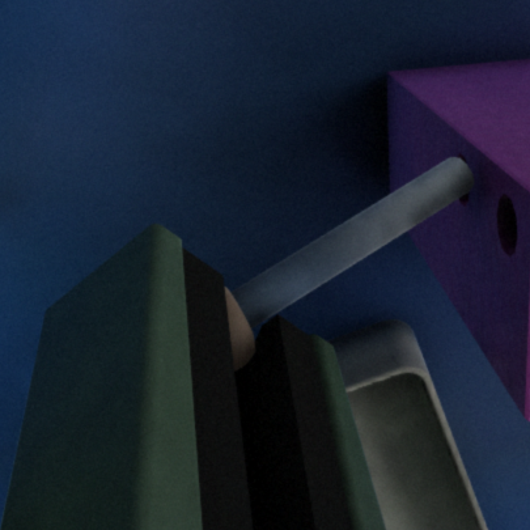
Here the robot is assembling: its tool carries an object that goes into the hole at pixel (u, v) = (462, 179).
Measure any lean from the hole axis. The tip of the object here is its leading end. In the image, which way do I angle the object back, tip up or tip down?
Tip down
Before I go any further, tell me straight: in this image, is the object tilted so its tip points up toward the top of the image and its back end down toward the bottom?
Yes
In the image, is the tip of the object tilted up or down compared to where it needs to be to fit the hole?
up
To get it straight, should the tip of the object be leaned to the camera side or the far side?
Lean it 12° to the camera side.
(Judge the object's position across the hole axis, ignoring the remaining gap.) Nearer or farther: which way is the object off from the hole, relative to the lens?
Nearer
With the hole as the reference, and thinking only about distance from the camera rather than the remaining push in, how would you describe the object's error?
Closer to the camera than the target
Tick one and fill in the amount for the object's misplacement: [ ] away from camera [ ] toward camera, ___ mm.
Toward camera, 9.0 mm
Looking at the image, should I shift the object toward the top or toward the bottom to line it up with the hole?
Shift it toward the bottom of the image.
